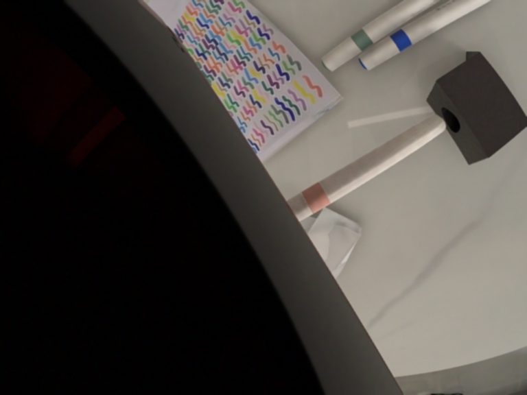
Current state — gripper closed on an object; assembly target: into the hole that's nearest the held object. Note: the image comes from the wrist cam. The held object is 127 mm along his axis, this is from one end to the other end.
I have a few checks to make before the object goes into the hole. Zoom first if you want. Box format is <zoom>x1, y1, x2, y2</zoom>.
<zoom>370, 60, 490, 180</zoom>
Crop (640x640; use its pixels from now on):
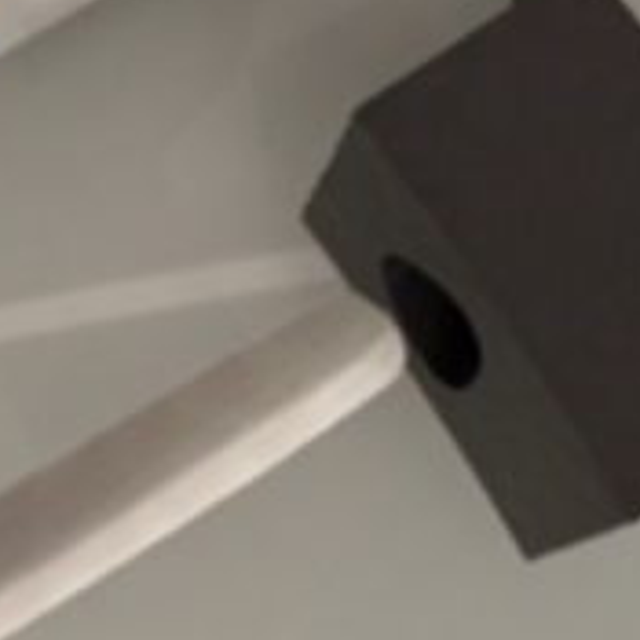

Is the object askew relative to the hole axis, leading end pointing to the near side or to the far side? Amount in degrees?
far side, 10 deg

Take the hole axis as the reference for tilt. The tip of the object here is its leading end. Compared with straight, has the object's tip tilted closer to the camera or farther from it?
Farther from the camera.

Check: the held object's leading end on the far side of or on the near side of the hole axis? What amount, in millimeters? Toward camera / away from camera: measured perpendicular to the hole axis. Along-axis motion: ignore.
near side, 7 mm

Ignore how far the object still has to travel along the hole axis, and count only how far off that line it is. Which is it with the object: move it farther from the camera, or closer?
Move it farther from the camera, 7 mm.

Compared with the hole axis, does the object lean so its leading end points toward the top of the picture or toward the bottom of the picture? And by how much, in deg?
down, 1 deg
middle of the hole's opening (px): [432, 324]
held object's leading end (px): [373, 334]
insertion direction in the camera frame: [0.79, -0.52, -0.32]
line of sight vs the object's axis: 58 deg
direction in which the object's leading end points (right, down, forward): [0.85, -0.50, -0.16]
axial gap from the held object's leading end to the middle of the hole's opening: 11 mm
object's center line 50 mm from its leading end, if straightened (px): [32, 563]
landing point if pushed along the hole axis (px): [438, 288]
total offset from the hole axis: 8 mm
